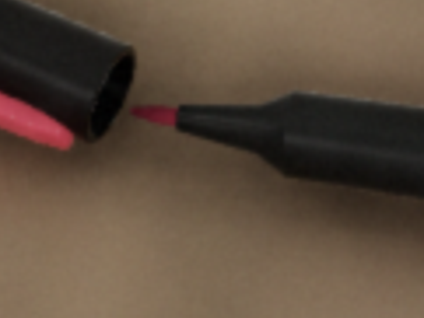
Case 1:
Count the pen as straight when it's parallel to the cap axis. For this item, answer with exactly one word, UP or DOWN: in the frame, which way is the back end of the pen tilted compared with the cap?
UP

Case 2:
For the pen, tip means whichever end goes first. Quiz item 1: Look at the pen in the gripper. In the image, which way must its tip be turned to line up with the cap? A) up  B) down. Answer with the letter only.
A

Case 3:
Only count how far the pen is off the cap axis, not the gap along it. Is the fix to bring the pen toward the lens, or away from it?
Toward the lens, 2.0 mm.

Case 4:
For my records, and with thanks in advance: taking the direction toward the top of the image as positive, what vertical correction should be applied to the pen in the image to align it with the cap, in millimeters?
+0.7 mm
